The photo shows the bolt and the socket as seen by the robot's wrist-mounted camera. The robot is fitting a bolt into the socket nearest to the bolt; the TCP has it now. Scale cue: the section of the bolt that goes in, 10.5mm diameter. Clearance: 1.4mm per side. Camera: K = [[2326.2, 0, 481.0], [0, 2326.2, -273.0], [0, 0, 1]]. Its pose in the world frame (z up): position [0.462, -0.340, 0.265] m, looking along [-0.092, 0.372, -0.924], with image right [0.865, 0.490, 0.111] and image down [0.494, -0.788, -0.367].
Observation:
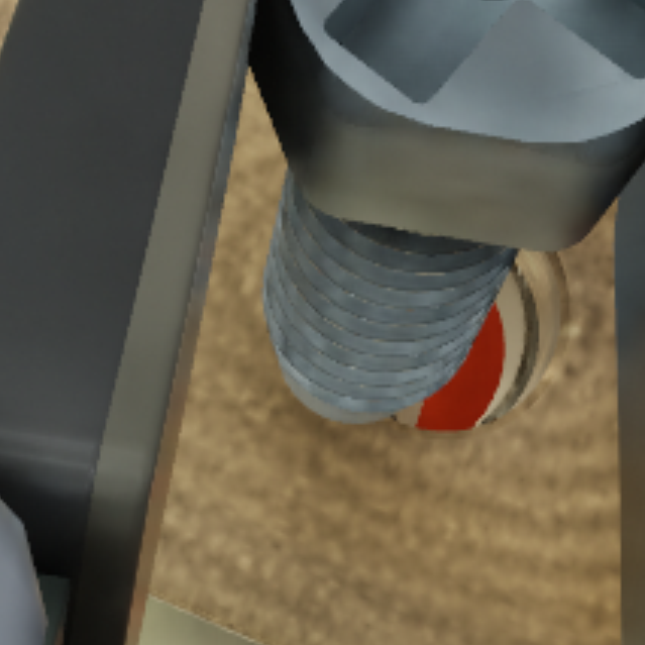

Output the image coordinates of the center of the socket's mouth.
(445, 308)

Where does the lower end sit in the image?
(353, 348)

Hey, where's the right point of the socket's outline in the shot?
(562, 310)

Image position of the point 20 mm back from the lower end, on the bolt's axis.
(398, 222)

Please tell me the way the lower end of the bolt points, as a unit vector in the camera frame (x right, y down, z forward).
[-0.15, 0.52, 0.84]

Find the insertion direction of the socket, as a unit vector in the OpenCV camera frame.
[-0.11, 0.37, 0.92]

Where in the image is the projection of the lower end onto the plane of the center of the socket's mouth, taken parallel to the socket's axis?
(348, 358)

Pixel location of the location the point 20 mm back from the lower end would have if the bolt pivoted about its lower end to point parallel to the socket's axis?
(380, 296)

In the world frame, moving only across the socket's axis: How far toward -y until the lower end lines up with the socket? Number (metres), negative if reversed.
-0.0051

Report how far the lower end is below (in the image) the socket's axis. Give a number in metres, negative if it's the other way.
0.0028

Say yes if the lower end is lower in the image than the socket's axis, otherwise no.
Yes

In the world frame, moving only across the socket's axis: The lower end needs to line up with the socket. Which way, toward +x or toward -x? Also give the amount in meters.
0.0033 m +x

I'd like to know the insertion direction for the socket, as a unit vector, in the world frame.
[0.00, 0.00, -1.00]

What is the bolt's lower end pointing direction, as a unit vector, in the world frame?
[0.05, -0.17, -0.98]

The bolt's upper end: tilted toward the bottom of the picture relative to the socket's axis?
No

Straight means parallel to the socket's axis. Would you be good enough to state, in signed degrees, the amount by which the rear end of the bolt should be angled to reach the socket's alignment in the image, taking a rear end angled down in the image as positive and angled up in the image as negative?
+9.8°
